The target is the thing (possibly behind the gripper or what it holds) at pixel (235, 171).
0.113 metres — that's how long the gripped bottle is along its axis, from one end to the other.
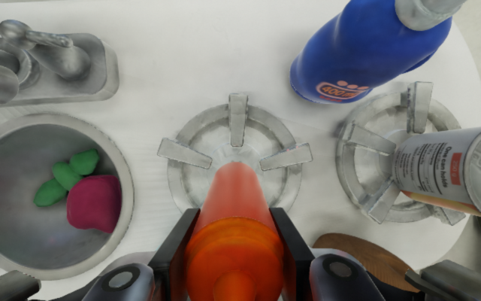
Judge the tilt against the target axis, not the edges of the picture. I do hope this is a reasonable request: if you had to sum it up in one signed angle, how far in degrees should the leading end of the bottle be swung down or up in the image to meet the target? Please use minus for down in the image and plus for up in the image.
-6°

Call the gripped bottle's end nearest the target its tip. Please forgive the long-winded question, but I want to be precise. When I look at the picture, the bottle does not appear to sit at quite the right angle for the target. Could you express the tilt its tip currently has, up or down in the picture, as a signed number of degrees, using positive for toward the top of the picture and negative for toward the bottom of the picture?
+6°

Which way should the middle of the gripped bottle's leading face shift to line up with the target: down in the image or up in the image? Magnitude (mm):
up, 5.0 mm

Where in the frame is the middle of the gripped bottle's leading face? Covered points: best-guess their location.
(235, 183)

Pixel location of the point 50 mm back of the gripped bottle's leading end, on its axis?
(235, 214)

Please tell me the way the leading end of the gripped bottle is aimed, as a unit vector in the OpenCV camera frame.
[-0.02, -0.13, 0.99]

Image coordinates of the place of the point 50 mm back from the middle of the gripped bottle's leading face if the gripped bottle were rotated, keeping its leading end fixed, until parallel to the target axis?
(236, 203)

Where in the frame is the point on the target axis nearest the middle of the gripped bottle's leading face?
(235, 177)

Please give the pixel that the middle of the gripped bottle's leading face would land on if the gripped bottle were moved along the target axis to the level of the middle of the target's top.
(235, 177)
